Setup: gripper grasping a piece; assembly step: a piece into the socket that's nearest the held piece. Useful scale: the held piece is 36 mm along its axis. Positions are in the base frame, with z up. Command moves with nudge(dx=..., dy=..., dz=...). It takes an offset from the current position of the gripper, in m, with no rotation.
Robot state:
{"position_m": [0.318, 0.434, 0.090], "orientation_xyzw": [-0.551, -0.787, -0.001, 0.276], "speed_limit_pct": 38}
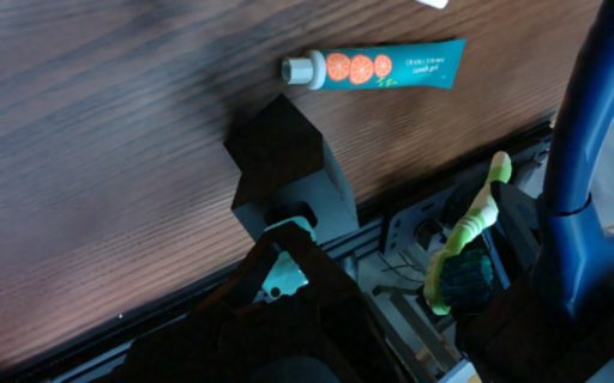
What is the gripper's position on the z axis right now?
0.090
